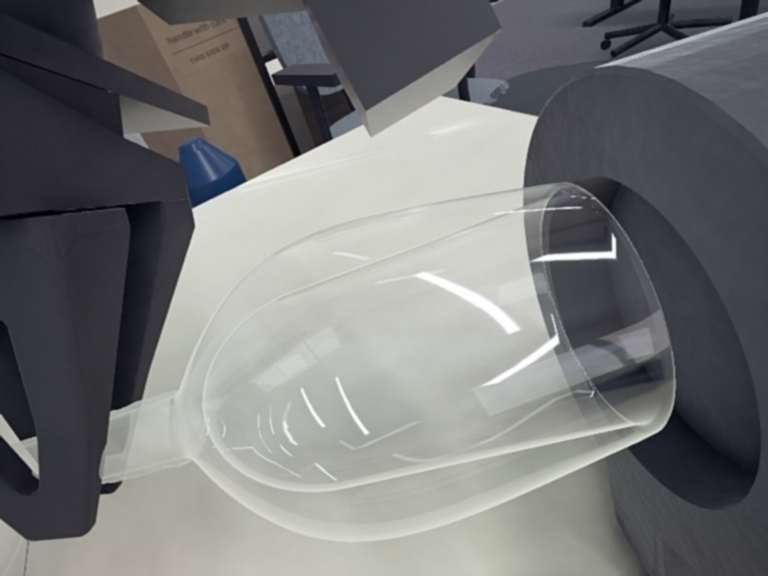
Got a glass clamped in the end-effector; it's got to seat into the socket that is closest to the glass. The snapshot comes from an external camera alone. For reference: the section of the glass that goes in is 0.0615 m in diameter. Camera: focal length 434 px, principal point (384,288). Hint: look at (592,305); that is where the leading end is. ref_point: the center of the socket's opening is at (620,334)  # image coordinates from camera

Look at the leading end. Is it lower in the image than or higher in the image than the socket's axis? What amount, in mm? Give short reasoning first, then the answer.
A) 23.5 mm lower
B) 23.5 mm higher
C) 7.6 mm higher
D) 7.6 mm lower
Leading end at (592,305), socket at (620,334)
Gap along the axis ≈ 0.9 mm
Pushed straight in, it lands at (596,303)
Its miss has a component of 36.2 px up in the image
Scale that way ≈ 4.74 px/mm
Offset = 36.2 / 4.74 = 7.6 mm
Answer: C
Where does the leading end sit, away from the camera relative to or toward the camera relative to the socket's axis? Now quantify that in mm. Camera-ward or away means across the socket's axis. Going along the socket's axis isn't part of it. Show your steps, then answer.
Leading end at (592,305), socket at (620,334)
Gap along the axis ≈ 0.9 mm
Pushed straight in, it lands at (596,303)
Its miss has a component of 11.0 px away from the camera
Scale that way ≈ 1.92 px/mm
Offset = 11.0 / 1.92 = 5.7 mm
Answer: Away, 5.7 mm
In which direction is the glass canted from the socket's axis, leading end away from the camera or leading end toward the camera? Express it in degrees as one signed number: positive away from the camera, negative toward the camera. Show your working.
If it were straight, the glass would be seen about 69° from end-on
It's seen about 69° from end-on
Its back end leans 69 - 69 = 0°
Answer: 0
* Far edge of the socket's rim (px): (569,344)
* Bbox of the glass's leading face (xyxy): [539, 181, 679, 433]
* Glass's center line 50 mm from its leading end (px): (380,367)
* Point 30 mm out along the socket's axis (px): (481,374)
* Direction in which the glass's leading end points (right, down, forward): [0.96, -0.29, -0.06]
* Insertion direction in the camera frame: [0.96, -0.29, -0.05]
